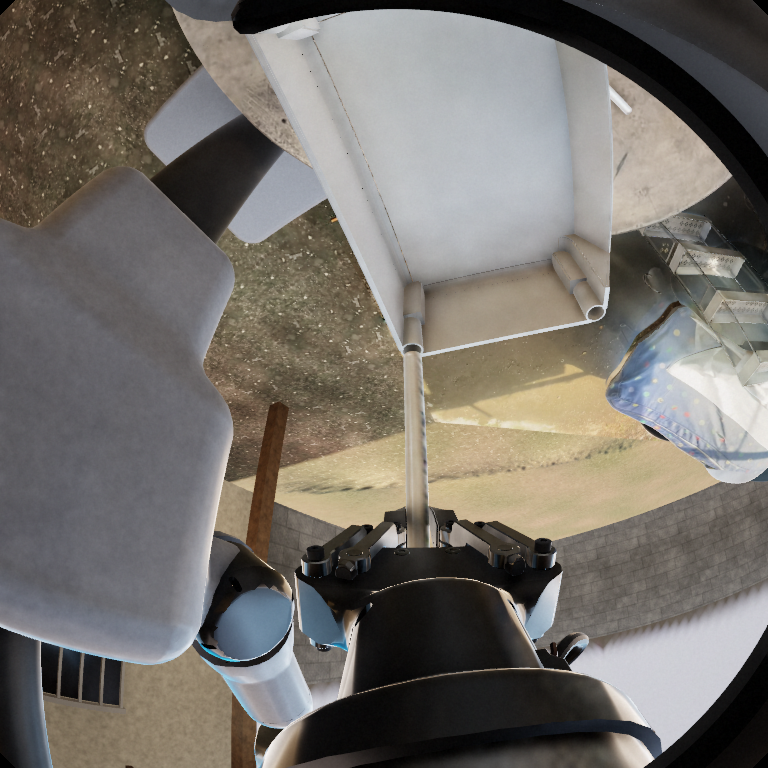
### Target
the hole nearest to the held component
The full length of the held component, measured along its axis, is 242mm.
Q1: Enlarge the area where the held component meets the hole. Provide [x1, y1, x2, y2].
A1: [360, 310, 470, 420]
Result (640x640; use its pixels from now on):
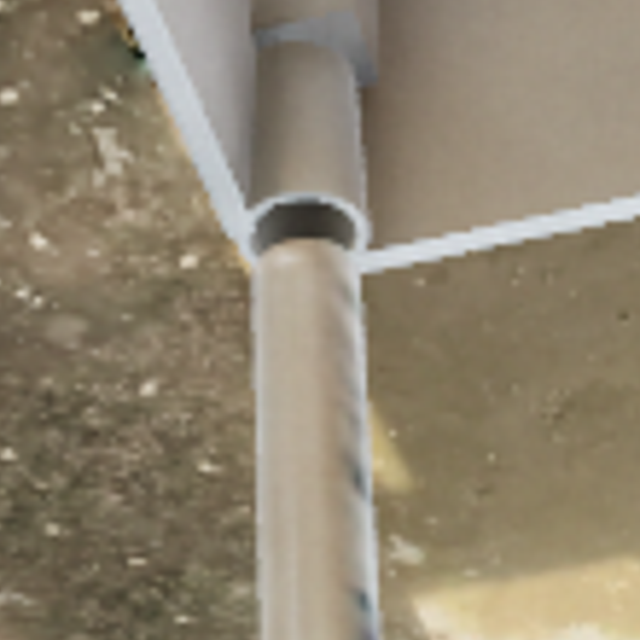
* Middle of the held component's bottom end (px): (305, 271)
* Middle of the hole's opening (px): (302, 237)
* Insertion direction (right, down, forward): [0.01, -0.80, 0.60]
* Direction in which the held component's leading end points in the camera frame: [0.01, -0.83, 0.55]
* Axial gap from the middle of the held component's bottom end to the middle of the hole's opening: 0.010 m
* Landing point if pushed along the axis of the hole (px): (302, 218)
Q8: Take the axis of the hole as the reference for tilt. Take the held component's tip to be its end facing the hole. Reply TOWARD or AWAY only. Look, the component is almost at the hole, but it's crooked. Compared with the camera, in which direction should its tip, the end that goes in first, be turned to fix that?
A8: AWAY
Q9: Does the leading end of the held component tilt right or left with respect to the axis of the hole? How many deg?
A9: Right, 1°
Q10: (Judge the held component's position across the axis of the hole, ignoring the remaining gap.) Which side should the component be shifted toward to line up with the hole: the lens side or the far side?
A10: the far side
